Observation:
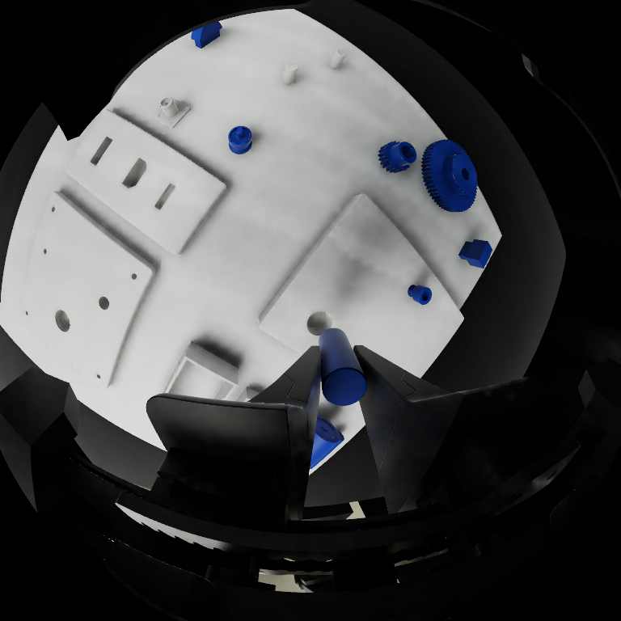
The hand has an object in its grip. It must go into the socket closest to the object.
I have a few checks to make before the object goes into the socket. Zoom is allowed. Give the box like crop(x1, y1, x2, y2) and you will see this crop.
crop(250, 280, 400, 430)
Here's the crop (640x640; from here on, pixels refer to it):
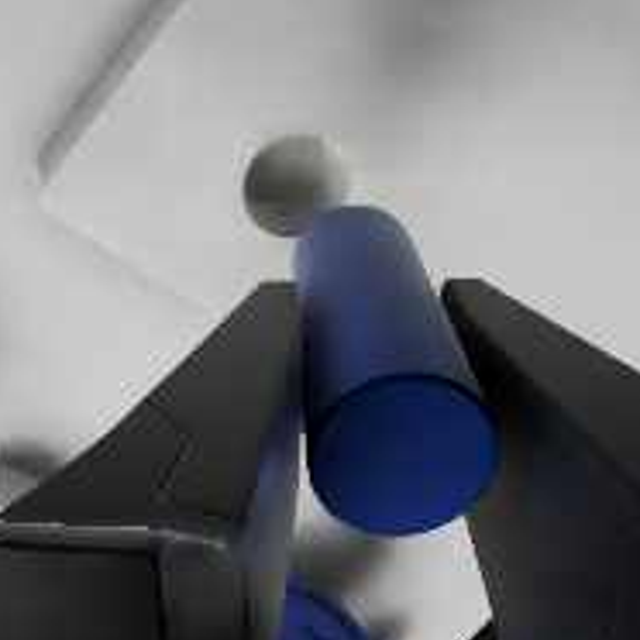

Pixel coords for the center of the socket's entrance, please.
x=298, y=186

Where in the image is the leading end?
x=354, y=264

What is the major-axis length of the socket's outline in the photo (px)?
113 px

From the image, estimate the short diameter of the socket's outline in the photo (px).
99 px

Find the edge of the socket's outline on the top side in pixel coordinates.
x=298, y=132

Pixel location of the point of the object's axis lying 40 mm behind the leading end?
x=391, y=411

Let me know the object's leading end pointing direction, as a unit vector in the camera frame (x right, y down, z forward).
[0.01, -0.20, 0.98]

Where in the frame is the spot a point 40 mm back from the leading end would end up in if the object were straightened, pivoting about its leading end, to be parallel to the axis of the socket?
x=495, y=445

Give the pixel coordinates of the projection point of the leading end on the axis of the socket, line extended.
x=355, y=258

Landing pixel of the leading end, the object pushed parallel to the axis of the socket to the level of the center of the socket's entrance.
x=297, y=191

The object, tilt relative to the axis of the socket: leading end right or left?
right

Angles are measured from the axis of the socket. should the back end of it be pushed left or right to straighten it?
right

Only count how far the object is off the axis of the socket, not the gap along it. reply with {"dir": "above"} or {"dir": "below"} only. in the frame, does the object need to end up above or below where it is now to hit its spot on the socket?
{"dir": "above"}

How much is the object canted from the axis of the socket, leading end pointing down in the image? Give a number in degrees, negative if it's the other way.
7
